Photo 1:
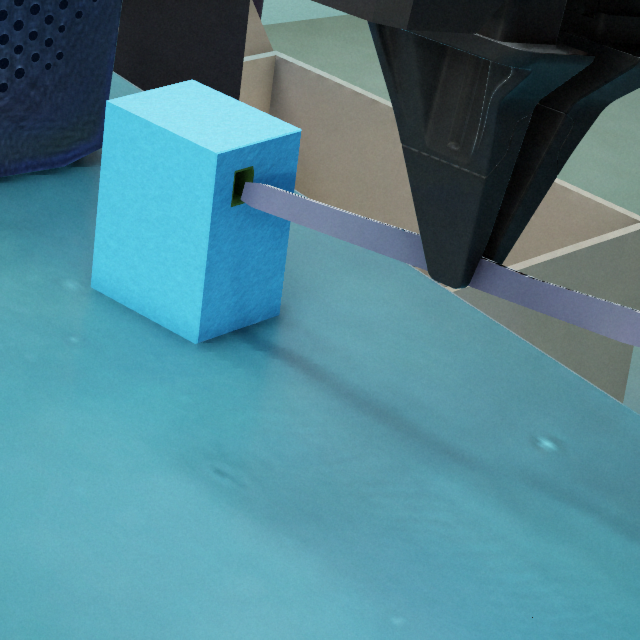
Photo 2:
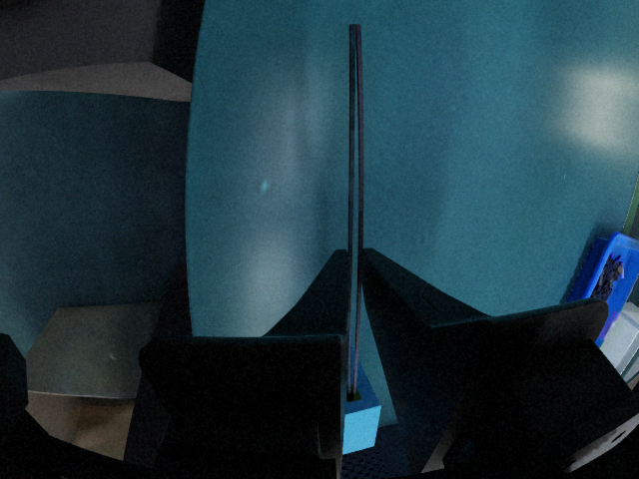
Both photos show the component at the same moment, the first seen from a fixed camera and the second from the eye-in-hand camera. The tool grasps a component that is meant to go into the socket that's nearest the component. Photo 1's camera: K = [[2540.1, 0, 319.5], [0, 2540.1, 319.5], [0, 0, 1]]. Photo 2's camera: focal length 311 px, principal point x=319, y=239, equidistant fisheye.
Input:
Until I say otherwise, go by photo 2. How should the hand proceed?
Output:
Swing the component's rear end 5 degrees away from the viewer, pivoting on its leading end. Twist it 19 degrees anticlockwise, as seen from its rear end. Then slide it straight in.

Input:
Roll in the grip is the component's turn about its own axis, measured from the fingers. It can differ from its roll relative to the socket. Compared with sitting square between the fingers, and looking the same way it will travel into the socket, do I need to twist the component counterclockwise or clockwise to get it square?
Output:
counterclockwise

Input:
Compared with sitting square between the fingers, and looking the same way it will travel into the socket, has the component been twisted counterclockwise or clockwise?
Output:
clockwise

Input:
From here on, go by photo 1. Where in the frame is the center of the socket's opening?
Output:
x=242, y=186

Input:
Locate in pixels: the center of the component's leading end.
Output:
x=247, y=191

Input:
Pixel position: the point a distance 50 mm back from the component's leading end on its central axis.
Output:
x=384, y=240

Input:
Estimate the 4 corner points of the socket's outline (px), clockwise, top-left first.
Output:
x=235, y=172, x=253, y=167, x=249, y=199, x=232, y=204

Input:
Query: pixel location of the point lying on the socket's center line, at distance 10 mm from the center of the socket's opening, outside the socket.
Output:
x=268, y=198

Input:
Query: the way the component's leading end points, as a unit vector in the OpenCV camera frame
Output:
[-0.74, -0.29, 0.60]

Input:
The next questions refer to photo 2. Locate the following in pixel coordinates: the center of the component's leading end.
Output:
x=351, y=389

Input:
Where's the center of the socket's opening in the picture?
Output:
x=351, y=393

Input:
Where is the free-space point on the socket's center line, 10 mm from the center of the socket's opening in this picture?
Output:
x=351, y=381

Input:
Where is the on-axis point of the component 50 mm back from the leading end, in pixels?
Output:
x=355, y=320

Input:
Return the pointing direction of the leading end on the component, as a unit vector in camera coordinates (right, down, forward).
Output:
[0.04, 0.87, 0.49]

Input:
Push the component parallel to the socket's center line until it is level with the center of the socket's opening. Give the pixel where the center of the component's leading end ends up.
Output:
x=351, y=392

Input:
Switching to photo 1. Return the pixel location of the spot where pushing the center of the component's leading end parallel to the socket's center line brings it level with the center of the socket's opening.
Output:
x=241, y=188
